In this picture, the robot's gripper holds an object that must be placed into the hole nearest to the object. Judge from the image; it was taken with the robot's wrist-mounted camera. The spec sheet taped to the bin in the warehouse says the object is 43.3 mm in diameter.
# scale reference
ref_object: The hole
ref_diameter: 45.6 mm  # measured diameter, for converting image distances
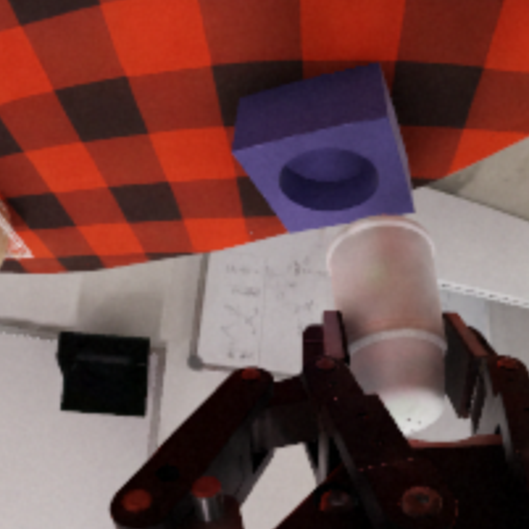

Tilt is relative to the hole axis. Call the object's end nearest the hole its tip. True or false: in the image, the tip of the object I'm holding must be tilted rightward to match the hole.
True
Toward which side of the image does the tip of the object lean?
Left
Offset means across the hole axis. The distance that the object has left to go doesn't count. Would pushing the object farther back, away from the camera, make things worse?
No
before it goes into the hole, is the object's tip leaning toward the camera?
no
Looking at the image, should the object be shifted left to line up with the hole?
Yes
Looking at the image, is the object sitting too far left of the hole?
No
